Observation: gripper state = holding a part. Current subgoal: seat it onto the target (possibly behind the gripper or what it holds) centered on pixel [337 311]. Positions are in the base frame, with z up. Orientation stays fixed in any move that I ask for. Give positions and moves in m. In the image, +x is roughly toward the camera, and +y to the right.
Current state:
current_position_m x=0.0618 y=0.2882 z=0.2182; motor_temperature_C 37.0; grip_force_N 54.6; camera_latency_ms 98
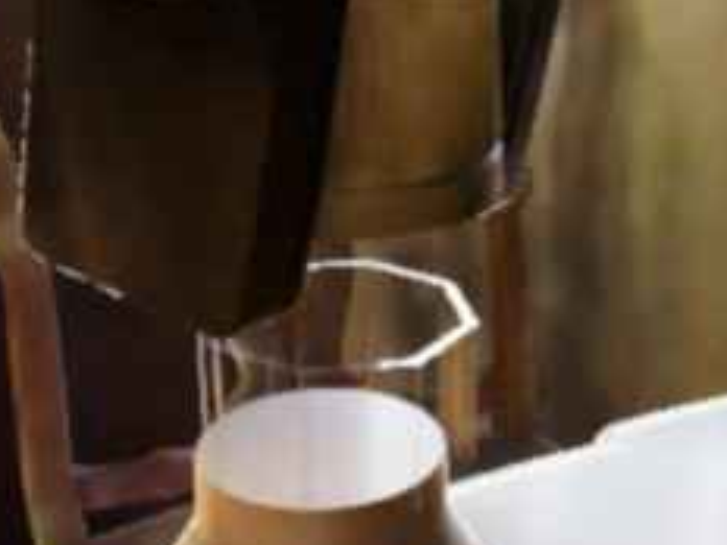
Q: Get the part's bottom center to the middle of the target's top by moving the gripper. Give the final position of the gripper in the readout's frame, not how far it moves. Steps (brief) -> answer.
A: Now at x=0.0618 y=0.2882 z=0.2182
Move by x=-0.0042 y=0.0010 z=-0.0152
x: 0.0618 - 0.0042 = 0.0576
y: 0.2882 + 0.0010 = 0.2892
z: 0.2182 - 0.0152 = 0.2030
So: x=0.0576 y=0.2892 z=0.2030
